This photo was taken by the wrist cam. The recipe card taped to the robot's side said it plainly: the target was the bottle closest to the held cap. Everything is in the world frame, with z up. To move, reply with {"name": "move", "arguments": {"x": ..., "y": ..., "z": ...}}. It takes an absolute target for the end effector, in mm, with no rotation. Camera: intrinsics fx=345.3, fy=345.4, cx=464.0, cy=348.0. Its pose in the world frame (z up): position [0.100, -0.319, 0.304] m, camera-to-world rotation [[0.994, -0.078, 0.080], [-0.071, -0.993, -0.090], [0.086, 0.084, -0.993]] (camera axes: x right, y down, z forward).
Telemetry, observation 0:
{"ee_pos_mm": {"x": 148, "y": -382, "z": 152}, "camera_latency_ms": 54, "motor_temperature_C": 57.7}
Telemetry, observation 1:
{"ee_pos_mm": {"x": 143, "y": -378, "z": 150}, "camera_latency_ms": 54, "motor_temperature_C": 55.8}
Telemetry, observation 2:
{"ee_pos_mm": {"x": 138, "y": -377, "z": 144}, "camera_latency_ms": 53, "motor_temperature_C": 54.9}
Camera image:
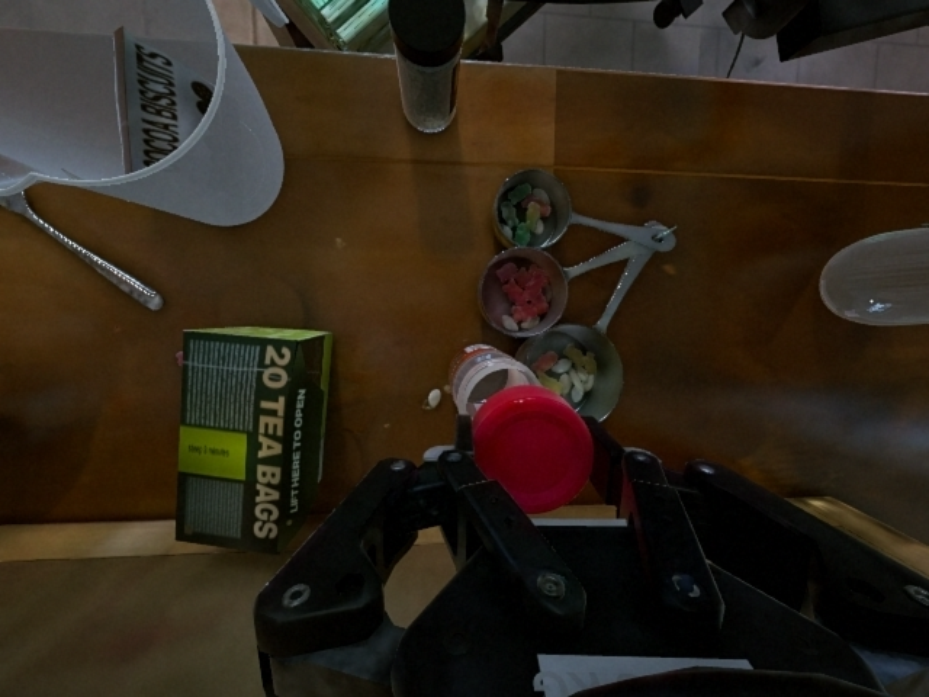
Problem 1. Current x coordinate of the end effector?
138 mm
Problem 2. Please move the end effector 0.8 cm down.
{"name": "move", "arguments": {"x": 138, "y": -377, "z": 136}}
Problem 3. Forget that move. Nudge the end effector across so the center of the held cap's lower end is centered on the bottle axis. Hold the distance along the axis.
{"name": "move", "arguments": {"x": 135, "y": -369, "z": 144}}
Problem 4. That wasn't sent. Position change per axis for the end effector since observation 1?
{"x": -5, "y": 1, "z": -6}
